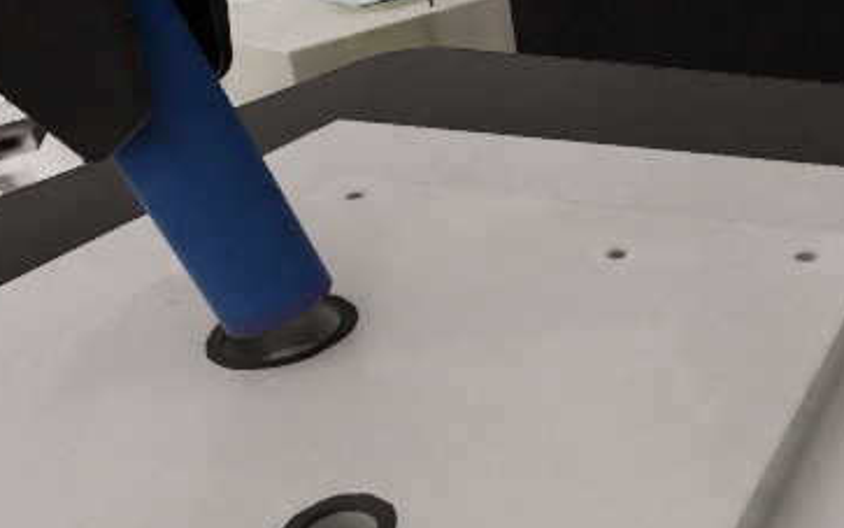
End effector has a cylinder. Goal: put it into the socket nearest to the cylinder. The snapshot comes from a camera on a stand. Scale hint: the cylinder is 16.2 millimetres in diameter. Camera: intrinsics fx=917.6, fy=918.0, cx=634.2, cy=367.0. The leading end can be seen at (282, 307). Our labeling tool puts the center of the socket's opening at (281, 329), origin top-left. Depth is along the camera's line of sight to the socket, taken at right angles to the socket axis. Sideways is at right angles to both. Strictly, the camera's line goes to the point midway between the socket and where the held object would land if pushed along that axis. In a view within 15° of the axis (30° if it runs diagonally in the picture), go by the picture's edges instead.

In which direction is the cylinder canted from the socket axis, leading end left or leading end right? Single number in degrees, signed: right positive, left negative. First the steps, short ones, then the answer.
Leading end at (282, 307)
30 mm back along its center line: (159, 109)
If it were straight, that would be at (213, 99)
The difference has a component of 55.1 px left
At about 8.57 px/mm, that's 55.1 / 8.57 = 6.4 mm
Its upper end leans asin(6.4 / 30) = 12° that way, so its leading end points right
So: 12
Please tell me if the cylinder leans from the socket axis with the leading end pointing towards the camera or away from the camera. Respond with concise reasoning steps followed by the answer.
If it were straight, the cylinder would be seen about 64° from end-on
It's seen about 73° from end-on
Its upper end leans 73 - 64 = 9° away from the camera, so its leading end points towards the camera
So: towards
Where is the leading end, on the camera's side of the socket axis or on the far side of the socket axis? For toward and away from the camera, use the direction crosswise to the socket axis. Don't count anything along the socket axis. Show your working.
Leading end at (282, 307), socket at (281, 329)
Gap along the axis ≈ 5.2 mm
Pushed straight in, it lands at (292, 338)
Its miss has a component of 12.0 px towards the camera
Scale that way ≈ 3.17 px/mm
Offset = 12.0 / 3.17 = 3.8 mm
So: camera's side
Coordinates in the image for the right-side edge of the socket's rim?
(339, 313)
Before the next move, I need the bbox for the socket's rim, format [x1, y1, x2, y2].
[221, 300, 340, 360]
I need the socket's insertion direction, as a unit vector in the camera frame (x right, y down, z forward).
[0.07, 0.83, 0.55]
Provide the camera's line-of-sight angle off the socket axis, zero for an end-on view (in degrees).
63
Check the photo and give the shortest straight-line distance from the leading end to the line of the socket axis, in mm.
3.9
